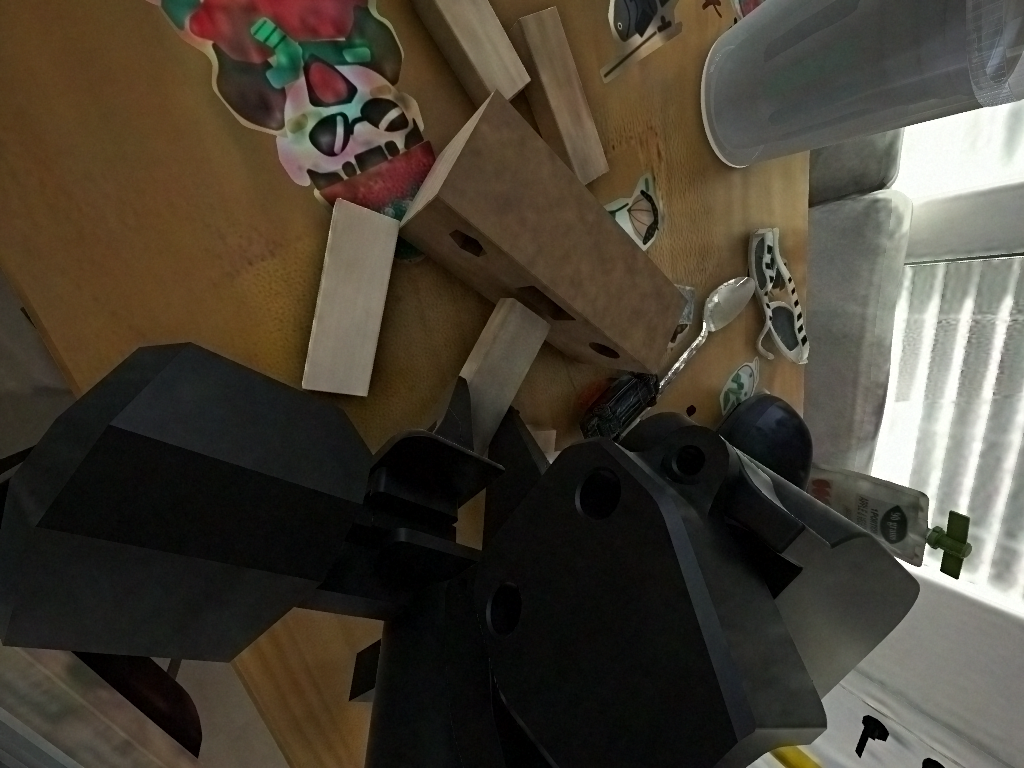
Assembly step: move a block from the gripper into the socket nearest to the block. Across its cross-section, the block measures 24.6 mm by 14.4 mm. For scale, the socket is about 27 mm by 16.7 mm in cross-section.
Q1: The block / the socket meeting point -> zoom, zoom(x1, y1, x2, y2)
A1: zoom(430, 270, 620, 460)
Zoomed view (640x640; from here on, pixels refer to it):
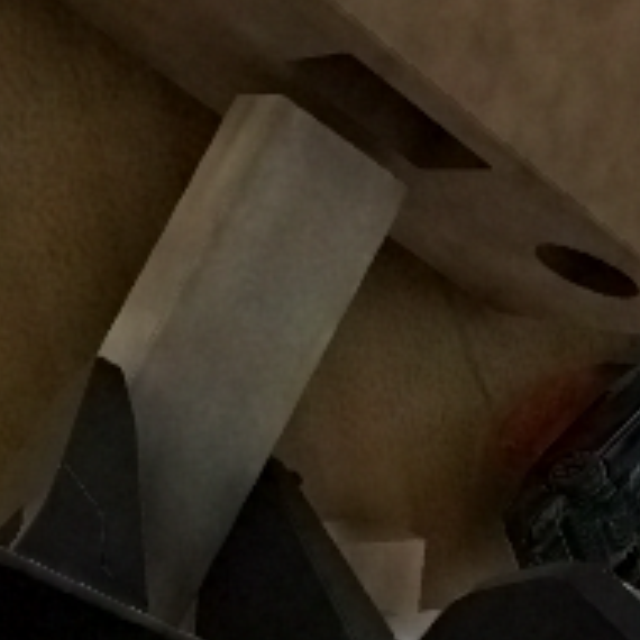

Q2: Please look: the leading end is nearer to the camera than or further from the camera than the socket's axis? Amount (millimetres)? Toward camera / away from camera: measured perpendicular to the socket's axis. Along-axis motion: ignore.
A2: further, 12.6 mm

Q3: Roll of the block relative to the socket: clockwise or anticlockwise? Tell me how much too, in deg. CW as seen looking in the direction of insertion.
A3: anticlockwise, 1 degree

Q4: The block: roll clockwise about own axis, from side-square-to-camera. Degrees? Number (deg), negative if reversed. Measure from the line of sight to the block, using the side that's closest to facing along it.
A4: 26

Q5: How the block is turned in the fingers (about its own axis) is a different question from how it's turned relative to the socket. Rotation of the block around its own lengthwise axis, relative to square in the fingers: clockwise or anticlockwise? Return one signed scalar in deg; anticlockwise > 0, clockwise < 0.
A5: 0

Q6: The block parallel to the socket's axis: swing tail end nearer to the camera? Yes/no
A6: yes

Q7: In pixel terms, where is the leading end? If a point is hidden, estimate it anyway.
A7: (323, 141)

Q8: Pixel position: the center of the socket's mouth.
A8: (387, 115)

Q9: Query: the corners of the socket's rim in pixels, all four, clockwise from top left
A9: (279, 61), (349, 51), (496, 169), (419, 169)

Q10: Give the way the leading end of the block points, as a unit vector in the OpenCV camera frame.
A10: [0.47, -0.88, 0.05]

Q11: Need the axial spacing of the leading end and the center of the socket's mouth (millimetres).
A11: 3.1 mm

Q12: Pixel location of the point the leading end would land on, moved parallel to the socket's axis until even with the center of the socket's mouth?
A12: (333, 122)

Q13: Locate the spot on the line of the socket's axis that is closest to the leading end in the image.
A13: (376, 136)

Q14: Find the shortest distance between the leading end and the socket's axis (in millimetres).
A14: 14.0 mm
